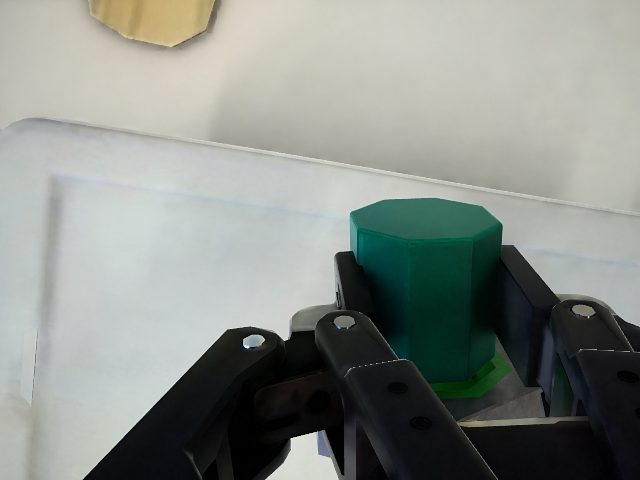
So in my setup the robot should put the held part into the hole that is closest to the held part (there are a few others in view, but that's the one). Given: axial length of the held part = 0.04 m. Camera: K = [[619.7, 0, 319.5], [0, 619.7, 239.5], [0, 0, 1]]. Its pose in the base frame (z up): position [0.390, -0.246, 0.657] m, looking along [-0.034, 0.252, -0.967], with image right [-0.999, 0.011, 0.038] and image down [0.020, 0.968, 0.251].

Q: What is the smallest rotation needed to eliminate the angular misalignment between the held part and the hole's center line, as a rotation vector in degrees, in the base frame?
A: [5, 0, -1]

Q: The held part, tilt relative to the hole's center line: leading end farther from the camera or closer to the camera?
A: farther

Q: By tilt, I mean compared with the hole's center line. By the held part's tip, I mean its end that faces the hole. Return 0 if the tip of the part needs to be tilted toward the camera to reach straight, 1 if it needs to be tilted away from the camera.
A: 0
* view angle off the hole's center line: 65°
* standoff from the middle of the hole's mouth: 3 mm
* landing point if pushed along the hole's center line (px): x=420, y=360
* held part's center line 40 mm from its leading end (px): x=423, y=216
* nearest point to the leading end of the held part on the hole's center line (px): x=420, y=346
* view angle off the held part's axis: 60°

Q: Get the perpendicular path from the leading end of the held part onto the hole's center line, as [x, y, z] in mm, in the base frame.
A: [-0.3, 0.0, -1.7]

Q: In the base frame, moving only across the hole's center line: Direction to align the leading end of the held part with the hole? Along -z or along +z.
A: -z

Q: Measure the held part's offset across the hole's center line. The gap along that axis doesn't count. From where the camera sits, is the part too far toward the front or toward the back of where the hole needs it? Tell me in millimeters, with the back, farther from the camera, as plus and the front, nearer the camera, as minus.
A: -2 mm

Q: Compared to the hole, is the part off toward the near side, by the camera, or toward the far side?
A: Toward the near side, 2 mm.

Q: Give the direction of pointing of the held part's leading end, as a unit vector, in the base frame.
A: [-0.03, 1.00, -0.09]
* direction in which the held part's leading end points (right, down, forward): [0.03, 0.94, 0.34]
